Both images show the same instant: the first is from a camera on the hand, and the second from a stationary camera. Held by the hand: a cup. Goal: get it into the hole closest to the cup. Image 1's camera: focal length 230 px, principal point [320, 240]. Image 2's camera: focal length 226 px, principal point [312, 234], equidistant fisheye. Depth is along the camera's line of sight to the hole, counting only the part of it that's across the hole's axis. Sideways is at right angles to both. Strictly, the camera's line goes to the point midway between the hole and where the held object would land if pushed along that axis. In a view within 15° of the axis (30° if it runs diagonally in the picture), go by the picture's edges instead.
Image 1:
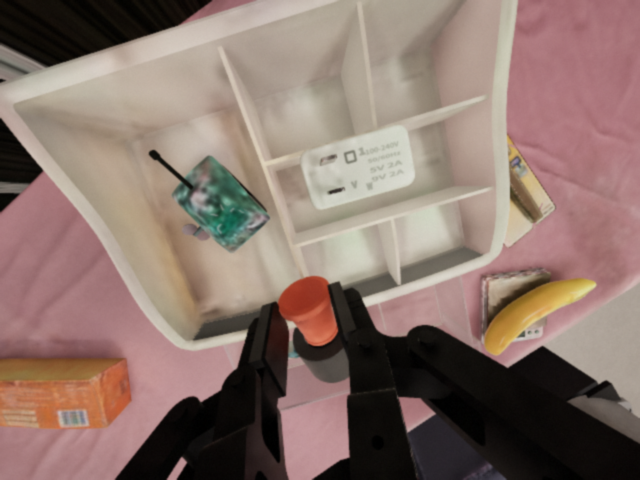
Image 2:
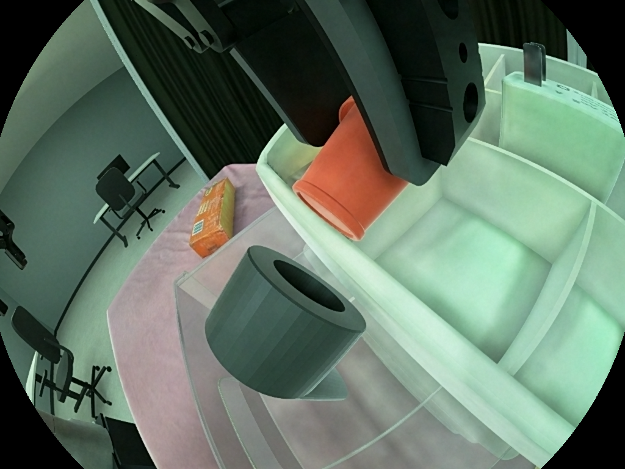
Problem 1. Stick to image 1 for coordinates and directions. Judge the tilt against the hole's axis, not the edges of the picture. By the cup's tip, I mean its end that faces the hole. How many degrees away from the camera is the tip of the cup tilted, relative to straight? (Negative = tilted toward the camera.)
-5°

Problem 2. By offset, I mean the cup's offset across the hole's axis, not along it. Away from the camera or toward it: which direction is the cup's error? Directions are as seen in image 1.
Toward the camera.
